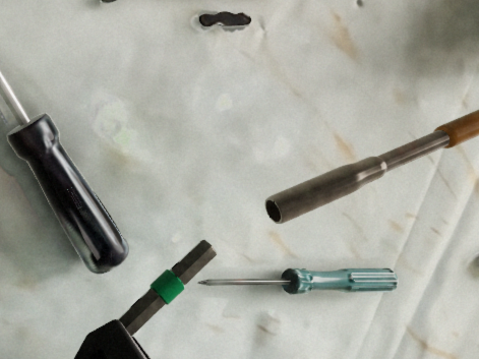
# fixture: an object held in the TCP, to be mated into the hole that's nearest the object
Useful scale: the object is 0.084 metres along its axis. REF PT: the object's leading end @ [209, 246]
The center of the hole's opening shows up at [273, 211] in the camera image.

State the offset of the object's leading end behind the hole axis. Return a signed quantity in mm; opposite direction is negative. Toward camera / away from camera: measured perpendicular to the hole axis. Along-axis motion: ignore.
-0.8
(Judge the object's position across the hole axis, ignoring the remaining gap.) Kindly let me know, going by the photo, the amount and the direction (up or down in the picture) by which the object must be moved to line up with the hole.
Up, 3.0 mm
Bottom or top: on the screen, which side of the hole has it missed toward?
bottom
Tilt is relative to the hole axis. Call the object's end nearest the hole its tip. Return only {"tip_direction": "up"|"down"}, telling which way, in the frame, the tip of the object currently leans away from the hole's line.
{"tip_direction": "up"}
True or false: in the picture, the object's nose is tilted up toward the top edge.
True
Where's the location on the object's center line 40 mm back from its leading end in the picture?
[136, 316]
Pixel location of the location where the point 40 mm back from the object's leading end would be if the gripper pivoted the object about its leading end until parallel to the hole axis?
[118, 286]
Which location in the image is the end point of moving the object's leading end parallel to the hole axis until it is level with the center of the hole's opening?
[277, 217]
